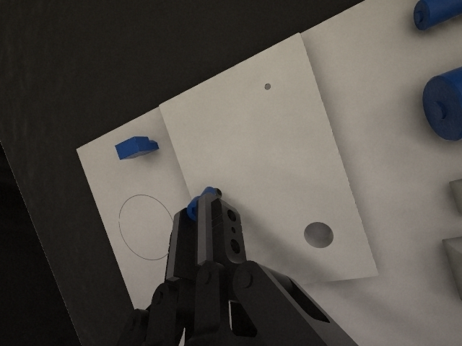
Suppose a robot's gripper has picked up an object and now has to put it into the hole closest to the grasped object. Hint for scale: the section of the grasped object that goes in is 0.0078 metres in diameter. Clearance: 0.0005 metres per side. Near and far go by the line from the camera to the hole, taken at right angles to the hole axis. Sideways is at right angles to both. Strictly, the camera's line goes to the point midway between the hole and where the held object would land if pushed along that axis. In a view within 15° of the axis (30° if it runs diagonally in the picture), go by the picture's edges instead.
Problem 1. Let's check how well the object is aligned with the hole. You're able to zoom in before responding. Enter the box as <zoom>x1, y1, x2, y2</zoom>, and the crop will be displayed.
<zoom>150, 140, 250, 240</zoom>
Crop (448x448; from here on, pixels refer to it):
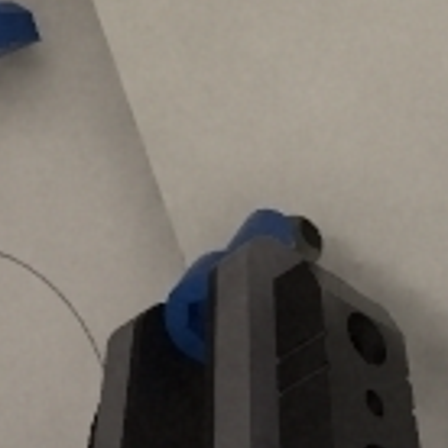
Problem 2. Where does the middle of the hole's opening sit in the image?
[295, 243]
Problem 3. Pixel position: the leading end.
[269, 232]
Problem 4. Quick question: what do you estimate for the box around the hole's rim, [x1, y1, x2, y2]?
[270, 216, 321, 270]
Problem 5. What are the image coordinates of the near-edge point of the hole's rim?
[317, 231]
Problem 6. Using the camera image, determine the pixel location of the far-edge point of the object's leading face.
[249, 244]
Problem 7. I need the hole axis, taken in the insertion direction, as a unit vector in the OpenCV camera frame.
[0.33, -0.14, 0.93]
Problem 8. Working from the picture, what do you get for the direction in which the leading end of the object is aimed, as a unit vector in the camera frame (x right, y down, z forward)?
[0.17, -0.33, 0.93]
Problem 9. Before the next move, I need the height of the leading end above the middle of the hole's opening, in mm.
12.3
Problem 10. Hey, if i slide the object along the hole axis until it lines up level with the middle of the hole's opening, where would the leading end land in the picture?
[302, 214]
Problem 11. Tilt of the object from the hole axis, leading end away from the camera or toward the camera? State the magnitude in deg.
Can't tell exactly from this view: probably between 28° toward and 6° away. A closer look or another angle would help.
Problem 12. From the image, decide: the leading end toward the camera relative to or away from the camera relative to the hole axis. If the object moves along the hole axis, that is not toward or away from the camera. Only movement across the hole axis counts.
Toward
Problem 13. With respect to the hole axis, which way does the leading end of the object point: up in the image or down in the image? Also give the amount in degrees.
Can't tell exactly from this view: somewhere between 39° up and 5° up. A closer look or another angle would help.
